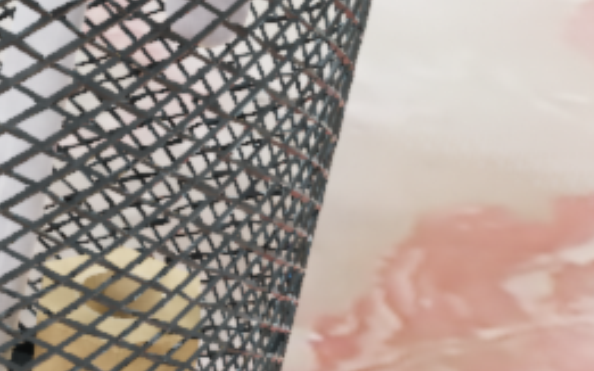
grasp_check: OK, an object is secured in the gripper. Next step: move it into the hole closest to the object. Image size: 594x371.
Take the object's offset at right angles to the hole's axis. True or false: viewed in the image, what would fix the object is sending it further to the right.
False

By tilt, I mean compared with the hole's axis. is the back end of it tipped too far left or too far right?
left

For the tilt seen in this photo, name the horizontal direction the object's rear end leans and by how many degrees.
Left, 6°
